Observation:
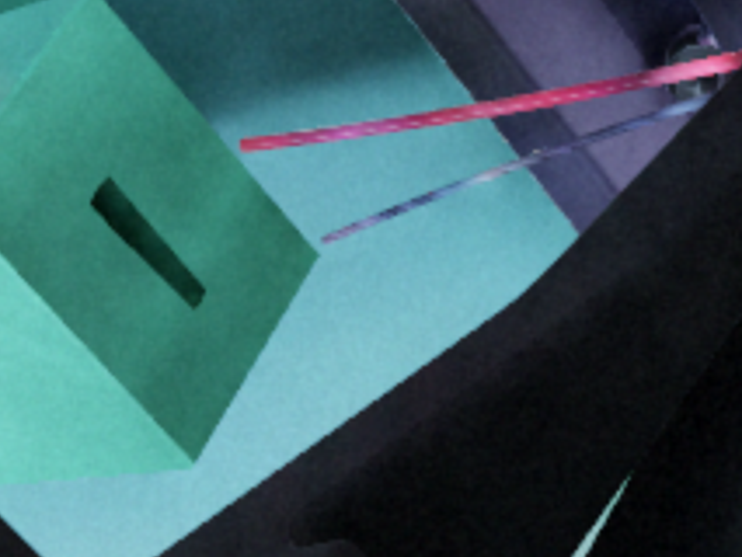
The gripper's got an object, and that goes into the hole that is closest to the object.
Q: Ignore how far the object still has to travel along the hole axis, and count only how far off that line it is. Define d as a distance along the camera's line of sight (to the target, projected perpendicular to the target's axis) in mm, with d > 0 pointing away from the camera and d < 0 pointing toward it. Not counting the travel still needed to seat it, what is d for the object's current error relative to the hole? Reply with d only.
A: 2.1
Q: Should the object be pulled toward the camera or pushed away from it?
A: pulled
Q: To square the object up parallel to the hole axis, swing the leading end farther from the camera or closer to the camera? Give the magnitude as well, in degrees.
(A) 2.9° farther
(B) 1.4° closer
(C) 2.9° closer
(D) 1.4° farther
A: A
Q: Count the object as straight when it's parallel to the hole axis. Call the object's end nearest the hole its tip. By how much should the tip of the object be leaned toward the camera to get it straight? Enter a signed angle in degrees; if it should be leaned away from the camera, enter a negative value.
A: -2.9°
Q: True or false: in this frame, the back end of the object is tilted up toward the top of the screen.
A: True
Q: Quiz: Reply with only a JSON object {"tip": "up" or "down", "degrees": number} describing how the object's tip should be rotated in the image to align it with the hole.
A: {"tip": "up", "degrees": 2.0}
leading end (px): (283, 192)
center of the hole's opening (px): (149, 246)
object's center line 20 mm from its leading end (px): (464, 147)
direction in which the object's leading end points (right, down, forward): [-0.73, 0.22, 0.65]
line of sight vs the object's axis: 46.9°
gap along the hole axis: 15.7 mm
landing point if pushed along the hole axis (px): (162, 217)
